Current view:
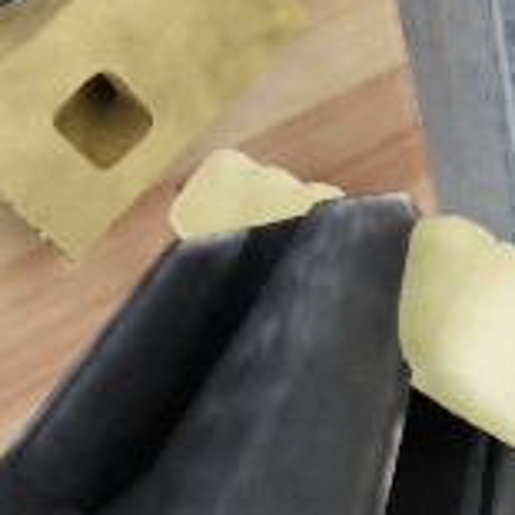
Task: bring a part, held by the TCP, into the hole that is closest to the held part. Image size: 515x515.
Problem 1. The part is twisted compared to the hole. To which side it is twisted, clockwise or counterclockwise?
Counterclockwise
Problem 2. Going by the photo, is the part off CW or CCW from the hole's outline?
It's off 8° CCW.
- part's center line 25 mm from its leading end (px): (330, 256)
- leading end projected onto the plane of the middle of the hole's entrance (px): (105, 111)
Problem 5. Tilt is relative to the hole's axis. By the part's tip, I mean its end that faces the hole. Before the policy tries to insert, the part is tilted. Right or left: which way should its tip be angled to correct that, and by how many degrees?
Left, 4 degrees
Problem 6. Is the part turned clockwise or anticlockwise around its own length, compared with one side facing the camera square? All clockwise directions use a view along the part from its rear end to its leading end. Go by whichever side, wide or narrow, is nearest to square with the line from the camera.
clockwise
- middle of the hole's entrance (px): (104, 121)
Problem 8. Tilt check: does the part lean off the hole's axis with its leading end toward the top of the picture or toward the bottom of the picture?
down
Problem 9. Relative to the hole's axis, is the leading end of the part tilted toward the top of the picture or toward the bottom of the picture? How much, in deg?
13° down
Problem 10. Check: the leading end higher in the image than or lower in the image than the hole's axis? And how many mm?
2 mm higher
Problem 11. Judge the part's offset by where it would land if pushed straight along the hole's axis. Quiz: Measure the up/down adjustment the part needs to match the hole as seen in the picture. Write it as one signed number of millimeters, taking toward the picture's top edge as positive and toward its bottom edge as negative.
-2 mm
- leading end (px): (225, 208)
